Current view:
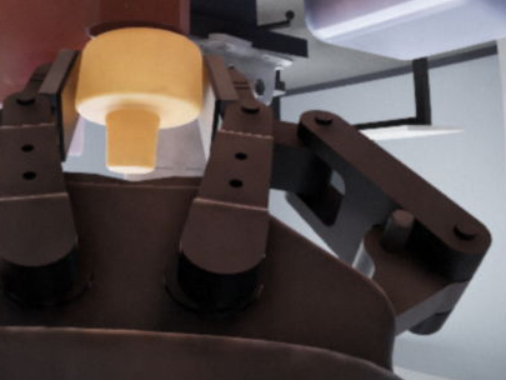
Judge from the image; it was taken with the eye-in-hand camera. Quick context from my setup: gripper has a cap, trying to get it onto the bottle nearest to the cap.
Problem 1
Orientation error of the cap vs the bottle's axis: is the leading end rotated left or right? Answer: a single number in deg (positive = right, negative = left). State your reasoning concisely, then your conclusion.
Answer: Leading end at x=142, y=53
30 mm back along its center line: x=139, y=140
If it were straight, that would be at x=138, y=143
The difference has a component of 0.5 px right
At about 3.13 px/mm, that's 0.5 / 3.13 = 0.2 mm
Its rear end leans asin(0.2 / 30) = 0° that way
=> 0
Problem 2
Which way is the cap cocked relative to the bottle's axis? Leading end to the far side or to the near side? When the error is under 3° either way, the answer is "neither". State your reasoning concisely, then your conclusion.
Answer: If it were straight, the cap would be seen about 77° from end-on
It's seen about 65° from end-on
Its rear end leans 77 - 65 = 12° to the near side, so its leading end points to the far side
=> Far side
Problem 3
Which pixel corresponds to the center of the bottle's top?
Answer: x=136, y=34
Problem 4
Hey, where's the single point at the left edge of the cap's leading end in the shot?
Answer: x=83, y=51
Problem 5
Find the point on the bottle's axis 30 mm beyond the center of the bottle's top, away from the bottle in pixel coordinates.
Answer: x=132, y=124
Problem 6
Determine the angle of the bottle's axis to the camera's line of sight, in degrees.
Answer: 75°
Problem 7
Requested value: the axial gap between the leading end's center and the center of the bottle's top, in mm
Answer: 5.7 mm
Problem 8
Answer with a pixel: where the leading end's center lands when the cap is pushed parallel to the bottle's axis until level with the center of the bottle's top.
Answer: x=143, y=37
